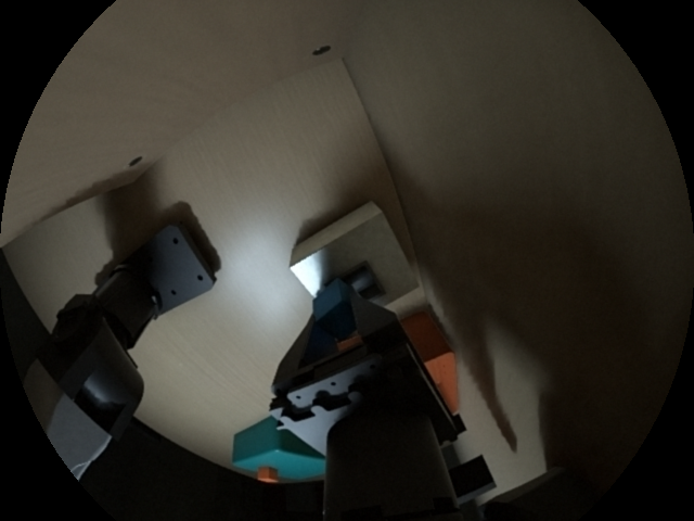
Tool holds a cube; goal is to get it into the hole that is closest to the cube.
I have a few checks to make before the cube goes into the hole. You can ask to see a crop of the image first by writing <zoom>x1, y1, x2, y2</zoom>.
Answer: <zoom>280, 230, 420, 370</zoom>
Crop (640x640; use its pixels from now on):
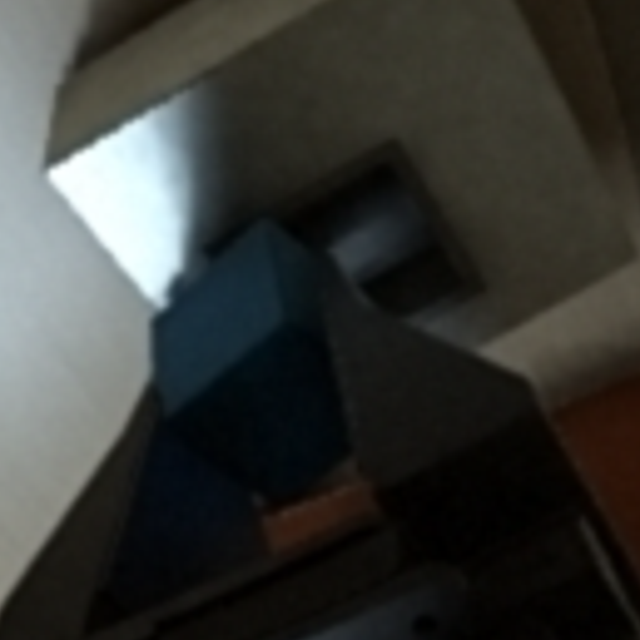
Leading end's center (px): (263, 312)
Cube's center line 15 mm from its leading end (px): (272, 365)
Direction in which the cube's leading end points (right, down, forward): [-0.14, -0.46, 0.87]
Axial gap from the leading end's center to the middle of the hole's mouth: 3 mm
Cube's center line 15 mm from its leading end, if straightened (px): (272, 364)
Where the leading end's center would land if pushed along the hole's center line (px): (261, 302)
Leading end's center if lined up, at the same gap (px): (352, 278)

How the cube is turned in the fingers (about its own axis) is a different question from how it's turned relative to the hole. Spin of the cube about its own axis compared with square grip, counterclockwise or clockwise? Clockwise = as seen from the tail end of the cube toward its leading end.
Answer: Counterclockwise

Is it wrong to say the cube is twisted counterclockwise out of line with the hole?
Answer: No

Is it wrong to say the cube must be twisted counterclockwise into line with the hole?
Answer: Yes

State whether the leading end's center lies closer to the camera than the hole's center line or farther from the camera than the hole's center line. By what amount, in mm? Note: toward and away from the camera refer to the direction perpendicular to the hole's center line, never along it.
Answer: 3 mm farther
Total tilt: 1 deg
